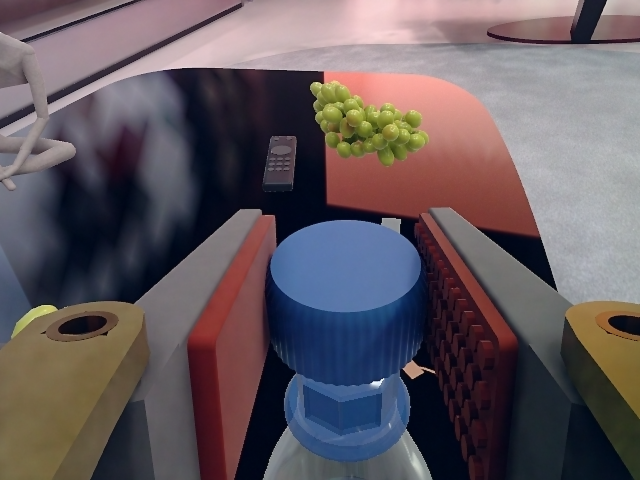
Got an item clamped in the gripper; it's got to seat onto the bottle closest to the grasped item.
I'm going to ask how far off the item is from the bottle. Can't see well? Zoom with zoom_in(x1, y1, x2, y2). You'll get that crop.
zoom_in(170, 170, 480, 480)
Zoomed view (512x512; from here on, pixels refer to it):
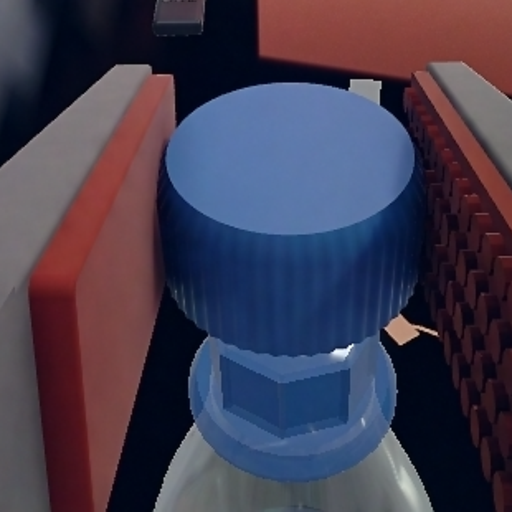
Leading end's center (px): (290, 255)
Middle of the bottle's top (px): (291, 310)
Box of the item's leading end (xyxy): [164, 175, 418, 356]
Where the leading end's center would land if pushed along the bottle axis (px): (290, 362)
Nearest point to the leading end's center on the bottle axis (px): (291, 204)

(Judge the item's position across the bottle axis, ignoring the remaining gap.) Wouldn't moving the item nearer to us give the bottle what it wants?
No

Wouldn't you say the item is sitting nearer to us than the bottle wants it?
Yes

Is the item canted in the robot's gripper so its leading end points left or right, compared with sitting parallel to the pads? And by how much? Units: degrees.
1 degree right
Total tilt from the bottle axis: 1 degree
